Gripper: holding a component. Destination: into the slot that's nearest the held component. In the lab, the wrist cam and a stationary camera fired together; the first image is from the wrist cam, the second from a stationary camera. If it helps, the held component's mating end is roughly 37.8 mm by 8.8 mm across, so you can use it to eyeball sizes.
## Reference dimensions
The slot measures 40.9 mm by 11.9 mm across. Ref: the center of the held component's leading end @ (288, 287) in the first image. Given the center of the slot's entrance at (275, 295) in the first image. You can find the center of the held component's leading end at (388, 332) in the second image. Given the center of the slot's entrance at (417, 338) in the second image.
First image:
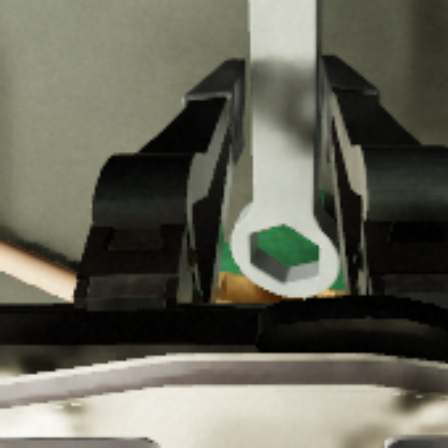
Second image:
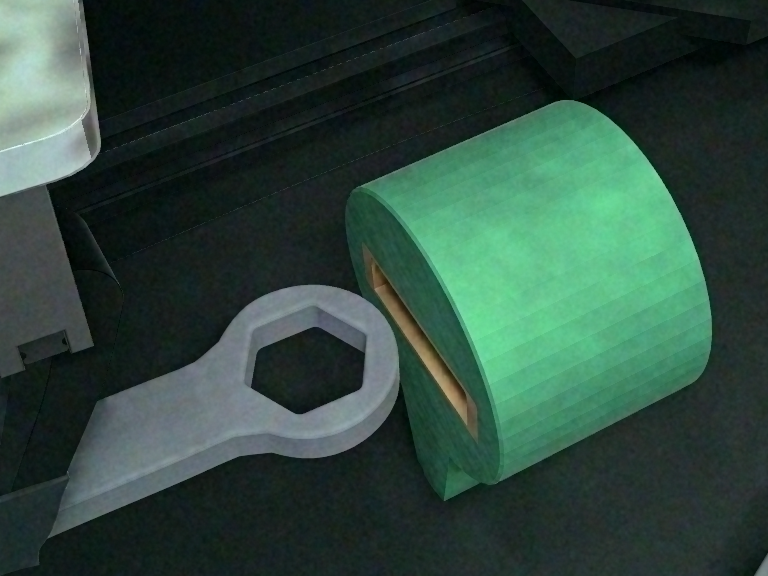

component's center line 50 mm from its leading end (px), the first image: (287, 173)
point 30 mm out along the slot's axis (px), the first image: (272, 229)
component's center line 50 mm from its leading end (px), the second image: (165, 428)
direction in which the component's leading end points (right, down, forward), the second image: [0.89, -0.38, 0.25]
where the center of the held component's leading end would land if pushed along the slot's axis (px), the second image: (406, 323)
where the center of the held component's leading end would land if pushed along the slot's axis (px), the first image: (288, 296)
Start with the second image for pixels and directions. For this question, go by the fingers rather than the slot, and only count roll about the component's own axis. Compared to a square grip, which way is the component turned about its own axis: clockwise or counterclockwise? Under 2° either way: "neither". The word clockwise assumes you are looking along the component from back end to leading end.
clockwise
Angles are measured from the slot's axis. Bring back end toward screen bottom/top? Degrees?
Toward screen bottom, 2°
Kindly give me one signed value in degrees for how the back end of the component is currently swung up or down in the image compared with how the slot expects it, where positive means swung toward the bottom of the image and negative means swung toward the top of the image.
-2°
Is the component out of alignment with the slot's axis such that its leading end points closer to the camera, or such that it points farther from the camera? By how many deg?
0°
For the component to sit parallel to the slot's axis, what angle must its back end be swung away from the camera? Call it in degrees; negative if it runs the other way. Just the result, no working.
0
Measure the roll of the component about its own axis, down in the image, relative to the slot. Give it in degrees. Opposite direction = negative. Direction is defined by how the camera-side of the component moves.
+1
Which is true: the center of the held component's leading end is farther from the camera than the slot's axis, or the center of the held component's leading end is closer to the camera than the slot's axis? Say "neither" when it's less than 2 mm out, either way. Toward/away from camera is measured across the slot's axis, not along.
farther
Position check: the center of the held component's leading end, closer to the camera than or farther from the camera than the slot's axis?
farther
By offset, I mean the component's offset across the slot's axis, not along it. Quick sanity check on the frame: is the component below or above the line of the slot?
Above
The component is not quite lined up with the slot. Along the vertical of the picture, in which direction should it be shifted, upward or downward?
Downward
